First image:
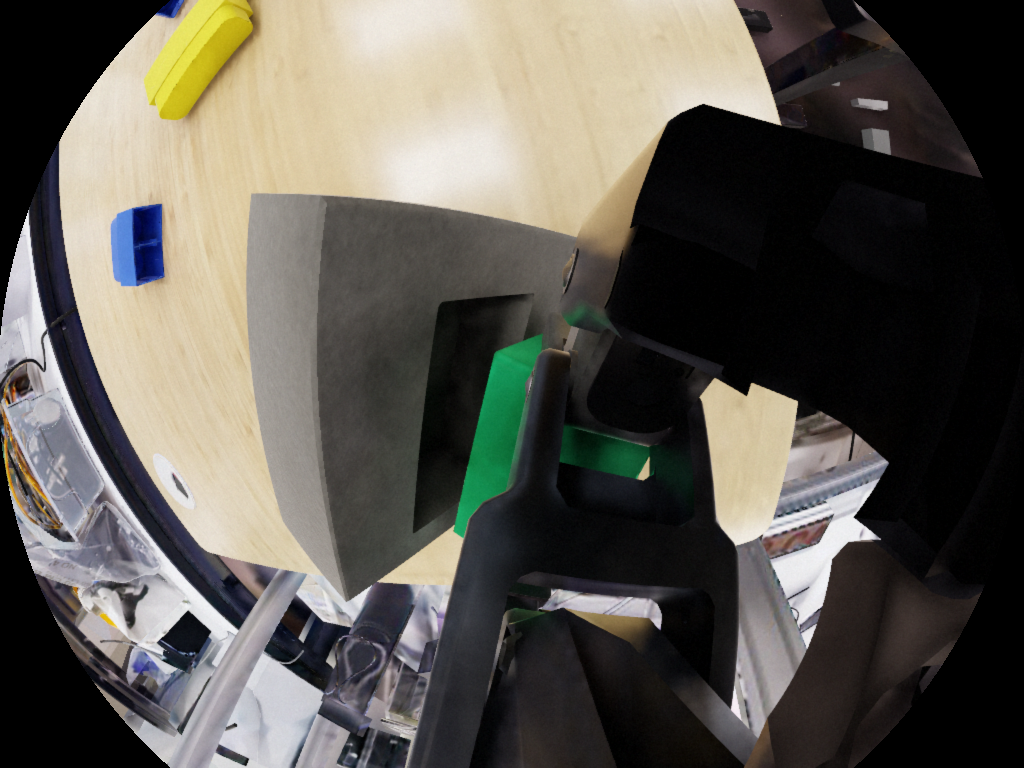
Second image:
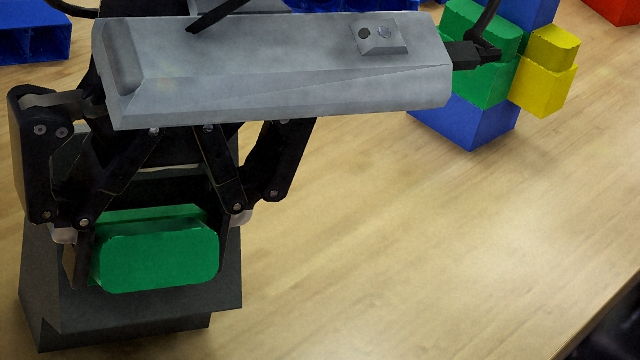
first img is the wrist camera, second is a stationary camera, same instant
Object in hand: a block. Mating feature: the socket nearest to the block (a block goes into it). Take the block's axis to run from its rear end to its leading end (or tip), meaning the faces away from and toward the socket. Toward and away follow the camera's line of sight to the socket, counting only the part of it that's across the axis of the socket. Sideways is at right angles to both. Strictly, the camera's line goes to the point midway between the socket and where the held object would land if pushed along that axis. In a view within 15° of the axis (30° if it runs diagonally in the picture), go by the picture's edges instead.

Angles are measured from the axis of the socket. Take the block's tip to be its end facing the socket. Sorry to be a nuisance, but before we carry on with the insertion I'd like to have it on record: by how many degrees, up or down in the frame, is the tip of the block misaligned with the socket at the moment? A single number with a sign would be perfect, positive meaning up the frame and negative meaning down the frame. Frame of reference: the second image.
+4°

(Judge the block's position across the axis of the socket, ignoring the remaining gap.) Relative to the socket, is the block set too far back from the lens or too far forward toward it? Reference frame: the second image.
Too far forward toward the lens, 0.9 mm.

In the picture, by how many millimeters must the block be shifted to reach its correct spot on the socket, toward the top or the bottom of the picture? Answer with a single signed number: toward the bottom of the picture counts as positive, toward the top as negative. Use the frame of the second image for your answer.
-13.7 mm

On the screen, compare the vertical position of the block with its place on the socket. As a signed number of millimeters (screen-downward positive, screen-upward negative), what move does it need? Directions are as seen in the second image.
-13.7 mm

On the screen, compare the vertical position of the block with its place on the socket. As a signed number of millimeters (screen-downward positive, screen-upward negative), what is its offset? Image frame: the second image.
+13.7 mm
